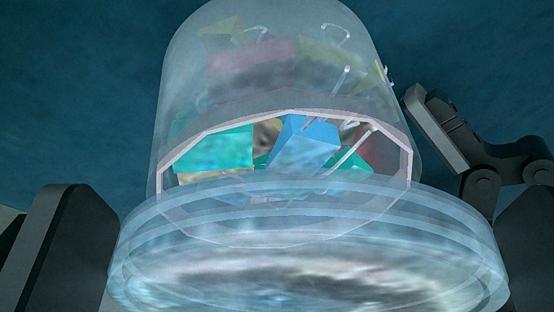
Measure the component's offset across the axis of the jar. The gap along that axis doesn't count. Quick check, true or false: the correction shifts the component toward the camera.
False

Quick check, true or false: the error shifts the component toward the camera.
True

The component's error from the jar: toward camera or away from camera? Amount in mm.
Toward camera, 11.7 mm.

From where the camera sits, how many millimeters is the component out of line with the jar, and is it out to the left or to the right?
1.9 mm, to the right

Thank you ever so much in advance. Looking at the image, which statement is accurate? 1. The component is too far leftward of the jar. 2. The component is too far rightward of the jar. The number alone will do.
2

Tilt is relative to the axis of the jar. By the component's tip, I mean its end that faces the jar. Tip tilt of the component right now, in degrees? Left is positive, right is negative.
-8°
